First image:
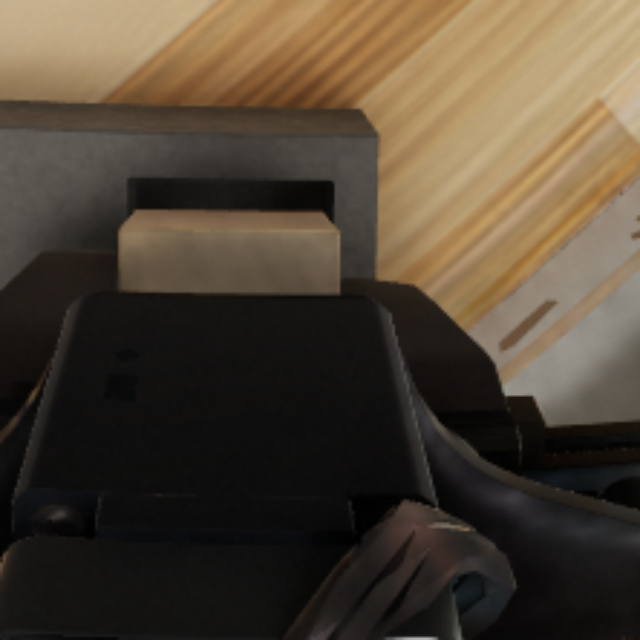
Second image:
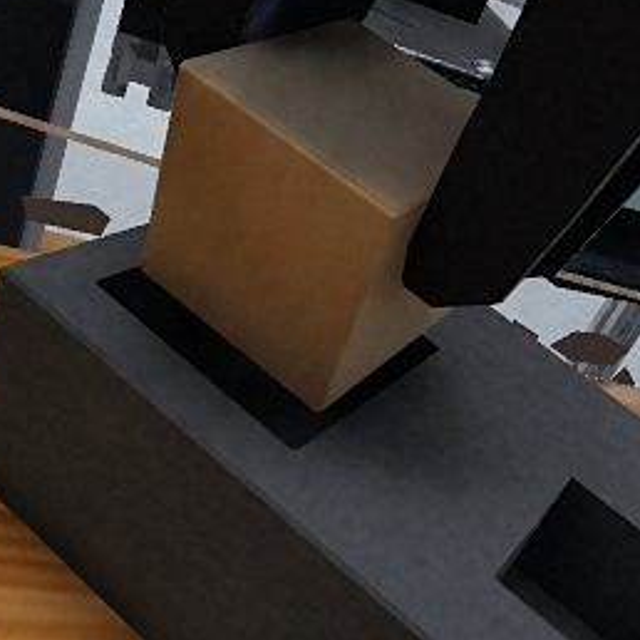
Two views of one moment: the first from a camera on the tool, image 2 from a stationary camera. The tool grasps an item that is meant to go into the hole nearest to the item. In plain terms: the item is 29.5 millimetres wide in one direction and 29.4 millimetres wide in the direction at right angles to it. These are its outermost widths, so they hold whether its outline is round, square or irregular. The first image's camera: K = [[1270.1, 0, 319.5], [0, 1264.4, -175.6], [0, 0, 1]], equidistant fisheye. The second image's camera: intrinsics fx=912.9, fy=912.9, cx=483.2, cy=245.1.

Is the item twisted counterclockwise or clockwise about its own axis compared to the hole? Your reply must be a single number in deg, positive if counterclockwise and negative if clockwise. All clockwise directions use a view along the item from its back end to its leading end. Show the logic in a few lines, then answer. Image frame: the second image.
Across its leading end, its midline runs from (225, 229) to (392, 358)
Matched to the hole, that would run from (225, 229) to (392, 358)
So it's rolled about 0°
Answer: 0
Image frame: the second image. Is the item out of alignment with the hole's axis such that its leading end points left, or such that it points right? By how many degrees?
4° right
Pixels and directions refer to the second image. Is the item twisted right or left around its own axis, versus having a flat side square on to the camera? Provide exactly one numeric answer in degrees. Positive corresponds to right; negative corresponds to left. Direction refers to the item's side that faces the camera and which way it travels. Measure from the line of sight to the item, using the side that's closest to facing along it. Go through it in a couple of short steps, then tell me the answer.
Across its leading end, its midline runs from (225, 229) to (392, 358)
Square to the camera, that would run from (194, 256) to (413, 325)
So it's rolled about 29° left
Answer: -29
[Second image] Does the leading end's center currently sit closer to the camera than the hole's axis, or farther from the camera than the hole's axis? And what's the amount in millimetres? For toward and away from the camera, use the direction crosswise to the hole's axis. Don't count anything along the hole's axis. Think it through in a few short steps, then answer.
The second image: leading end at (306, 291), hole at (281, 318)
The first image: leading end at (228, 302), hole at (229, 277)
Let g be the gap along the axis, d the offset away from the second image's camera, and s the offset to the right in the second image
s ≈ 1.5 mm
In the second image it looks 4.3 mm out along the axis: 0.81 g + 0.59 d = 4.3
In the first image it looks 3.9 mm out along the axis: 0.27 g + 0.85 d + 0.45 s = 3.9
Solving: g = 3.3 mm, d = 2.7 mm
Answer: 2.7 mm farther
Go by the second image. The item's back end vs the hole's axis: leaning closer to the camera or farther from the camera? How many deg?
7° closer
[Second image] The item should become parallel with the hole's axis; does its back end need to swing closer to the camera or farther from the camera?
Farther
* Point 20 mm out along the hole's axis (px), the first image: (229, 314)
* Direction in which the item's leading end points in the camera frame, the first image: [-0.07, 0.22, 0.97]
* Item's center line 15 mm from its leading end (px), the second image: (336, 202)
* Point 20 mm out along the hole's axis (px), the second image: (335, 192)
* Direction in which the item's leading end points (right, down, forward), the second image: [-0.35, 0.75, 0.56]
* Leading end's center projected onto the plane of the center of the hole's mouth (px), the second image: (297, 311)
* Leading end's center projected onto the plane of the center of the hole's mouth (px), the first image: (228, 296)
